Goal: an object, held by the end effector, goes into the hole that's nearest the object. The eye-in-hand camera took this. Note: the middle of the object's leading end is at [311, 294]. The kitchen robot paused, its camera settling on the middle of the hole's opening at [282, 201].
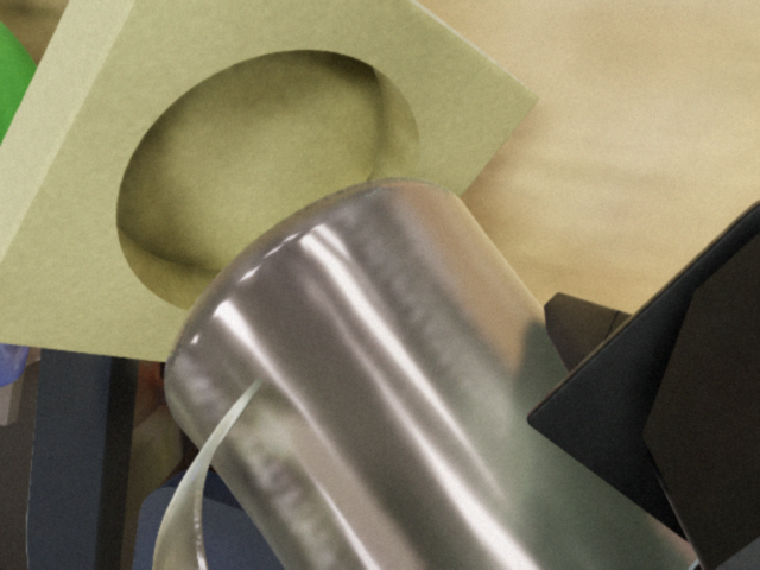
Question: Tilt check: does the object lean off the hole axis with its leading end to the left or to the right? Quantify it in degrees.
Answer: left, 6°
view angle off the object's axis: 64°
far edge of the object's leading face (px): [340, 343]
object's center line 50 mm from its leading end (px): [451, 476]
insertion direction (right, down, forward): [-0.46, -0.66, 0.60]
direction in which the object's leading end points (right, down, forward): [-0.59, -0.71, 0.39]
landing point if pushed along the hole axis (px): [262, 212]
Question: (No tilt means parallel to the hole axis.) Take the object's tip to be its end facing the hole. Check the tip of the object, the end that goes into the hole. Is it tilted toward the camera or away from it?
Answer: Toward the camera
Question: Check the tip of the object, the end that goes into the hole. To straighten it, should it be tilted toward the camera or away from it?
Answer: Away from it
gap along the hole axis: 31 mm
